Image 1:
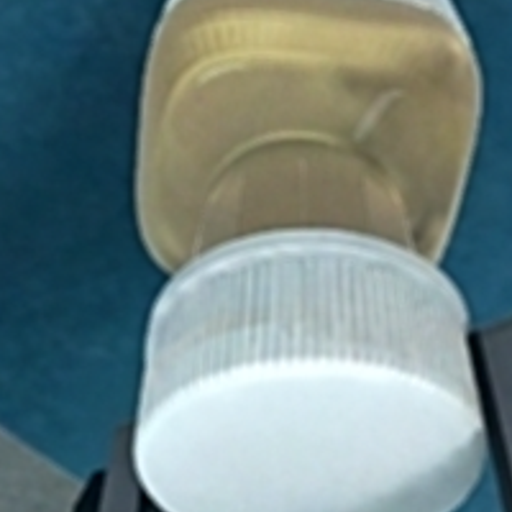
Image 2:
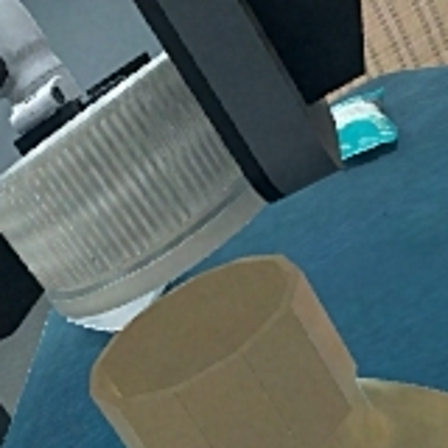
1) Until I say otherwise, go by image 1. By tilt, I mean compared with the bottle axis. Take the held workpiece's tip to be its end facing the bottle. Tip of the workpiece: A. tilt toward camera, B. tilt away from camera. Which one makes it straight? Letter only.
B
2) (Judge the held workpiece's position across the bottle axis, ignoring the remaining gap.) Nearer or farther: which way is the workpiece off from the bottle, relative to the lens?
Nearer
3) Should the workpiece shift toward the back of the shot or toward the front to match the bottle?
Toward the back
